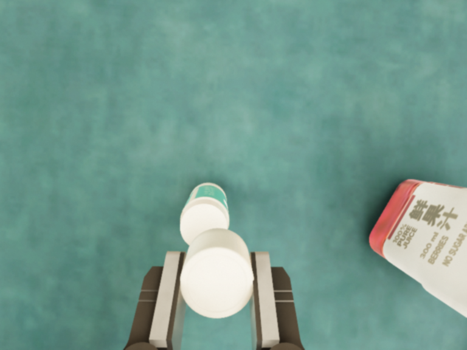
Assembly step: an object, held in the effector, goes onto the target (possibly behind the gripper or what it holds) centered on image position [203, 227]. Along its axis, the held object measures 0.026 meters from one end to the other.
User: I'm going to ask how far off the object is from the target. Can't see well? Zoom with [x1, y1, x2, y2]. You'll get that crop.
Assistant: [140, 180, 290, 330]
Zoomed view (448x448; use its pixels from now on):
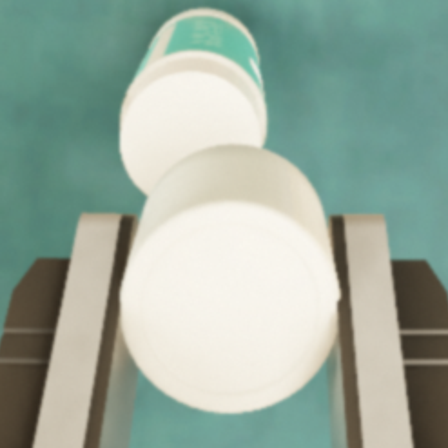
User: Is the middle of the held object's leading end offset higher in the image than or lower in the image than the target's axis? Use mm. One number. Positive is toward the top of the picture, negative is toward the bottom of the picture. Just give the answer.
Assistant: -8
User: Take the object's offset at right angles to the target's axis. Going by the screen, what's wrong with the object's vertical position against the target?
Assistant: It's low
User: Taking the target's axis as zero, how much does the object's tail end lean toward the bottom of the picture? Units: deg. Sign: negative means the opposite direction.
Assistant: 2
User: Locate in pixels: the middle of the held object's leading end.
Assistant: x=233, y=234
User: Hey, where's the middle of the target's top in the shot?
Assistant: x=190, y=141
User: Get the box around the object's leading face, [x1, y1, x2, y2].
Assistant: [140, 143, 326, 323]
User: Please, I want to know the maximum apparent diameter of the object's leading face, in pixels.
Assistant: 186 px
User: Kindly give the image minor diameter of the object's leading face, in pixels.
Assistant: 179 px
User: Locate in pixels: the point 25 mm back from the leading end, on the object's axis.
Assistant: x=230, y=306
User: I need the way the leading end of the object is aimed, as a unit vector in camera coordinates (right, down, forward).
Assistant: [-0.03, -0.12, 0.99]
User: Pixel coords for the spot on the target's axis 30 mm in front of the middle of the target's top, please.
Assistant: x=181, y=190
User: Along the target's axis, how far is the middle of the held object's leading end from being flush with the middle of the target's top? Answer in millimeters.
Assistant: Can't tell exactly from nearly end-on: roughly 18 to 37 mm. A side view would help.
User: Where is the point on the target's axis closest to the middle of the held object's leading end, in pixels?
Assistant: x=183, y=178
